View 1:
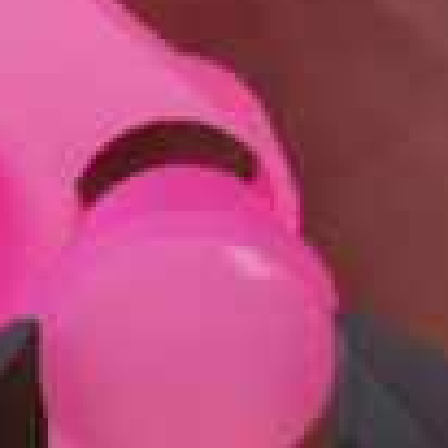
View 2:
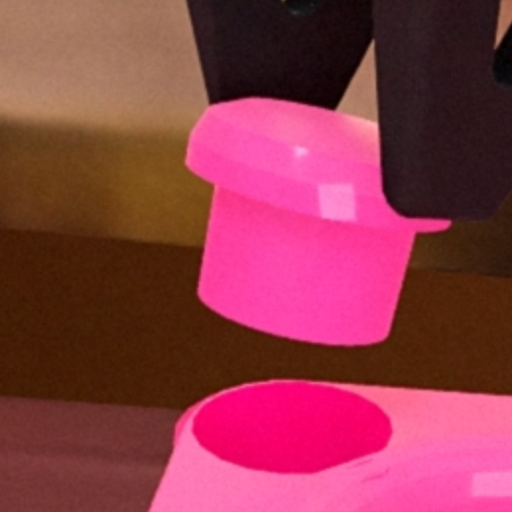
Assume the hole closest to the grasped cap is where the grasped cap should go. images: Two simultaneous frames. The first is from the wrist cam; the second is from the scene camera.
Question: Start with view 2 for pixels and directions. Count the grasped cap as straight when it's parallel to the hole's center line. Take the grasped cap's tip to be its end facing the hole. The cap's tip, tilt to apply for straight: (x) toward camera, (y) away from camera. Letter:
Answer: y
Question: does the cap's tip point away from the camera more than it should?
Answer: no
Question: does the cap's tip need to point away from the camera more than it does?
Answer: yes
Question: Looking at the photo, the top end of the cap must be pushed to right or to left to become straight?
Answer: left
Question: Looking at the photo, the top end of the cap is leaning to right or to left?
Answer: right
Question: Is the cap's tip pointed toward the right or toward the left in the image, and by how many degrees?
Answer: Toward the left, 10.2°
